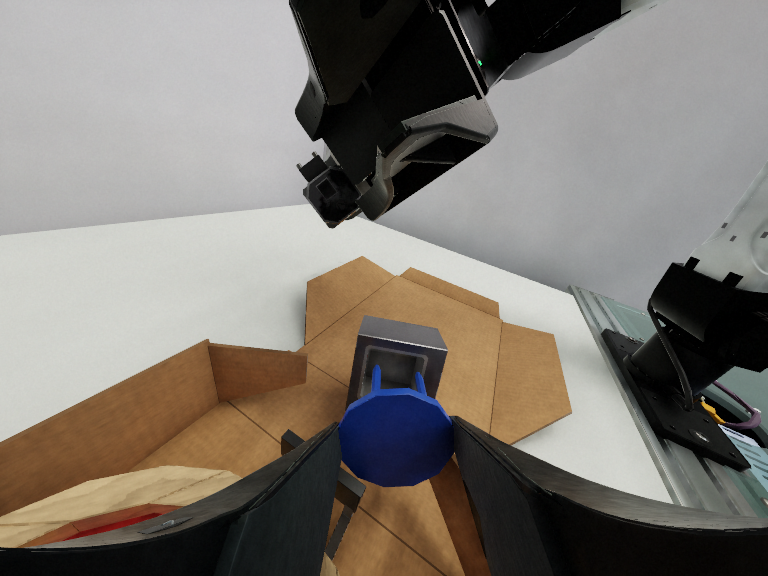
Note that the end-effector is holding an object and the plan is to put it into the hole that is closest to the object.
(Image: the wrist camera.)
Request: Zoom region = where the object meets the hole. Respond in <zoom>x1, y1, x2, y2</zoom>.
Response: <zoom>330, 320, 490, 480</zoom>
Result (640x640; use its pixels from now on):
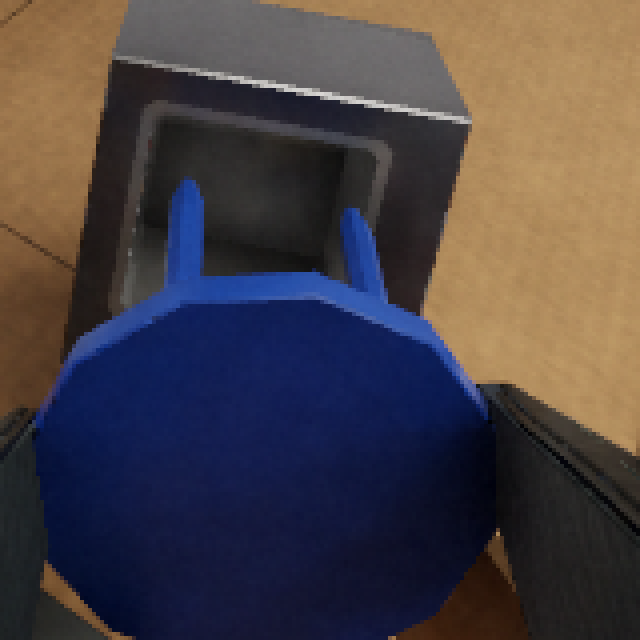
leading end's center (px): (252, 267)
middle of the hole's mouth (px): (246, 232)
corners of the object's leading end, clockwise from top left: (180, 174), (361, 206), (320, 355), (148, 326)
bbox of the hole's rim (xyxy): [119, 111, 380, 347]
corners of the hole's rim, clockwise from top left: (155, 111), (380, 152), (333, 347), (119, 309)
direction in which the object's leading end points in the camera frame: [0.01, -0.27, 0.96]
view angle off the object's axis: 38.1 degrees
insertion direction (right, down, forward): [0.03, -0.21, 0.98]
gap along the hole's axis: 1 mm
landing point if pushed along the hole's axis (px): (252, 261)
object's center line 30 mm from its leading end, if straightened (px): (254, 422)
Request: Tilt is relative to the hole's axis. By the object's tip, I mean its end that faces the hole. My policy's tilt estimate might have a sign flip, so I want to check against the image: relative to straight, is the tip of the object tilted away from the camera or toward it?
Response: The tip is tilted toward the camera.
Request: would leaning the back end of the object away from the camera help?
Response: no
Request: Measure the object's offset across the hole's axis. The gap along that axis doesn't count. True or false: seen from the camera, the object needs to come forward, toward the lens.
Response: True
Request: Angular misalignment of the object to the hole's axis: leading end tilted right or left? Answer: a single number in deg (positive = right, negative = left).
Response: -1.4
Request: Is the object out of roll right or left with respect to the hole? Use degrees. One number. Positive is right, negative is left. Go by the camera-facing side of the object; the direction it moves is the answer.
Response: 0.9
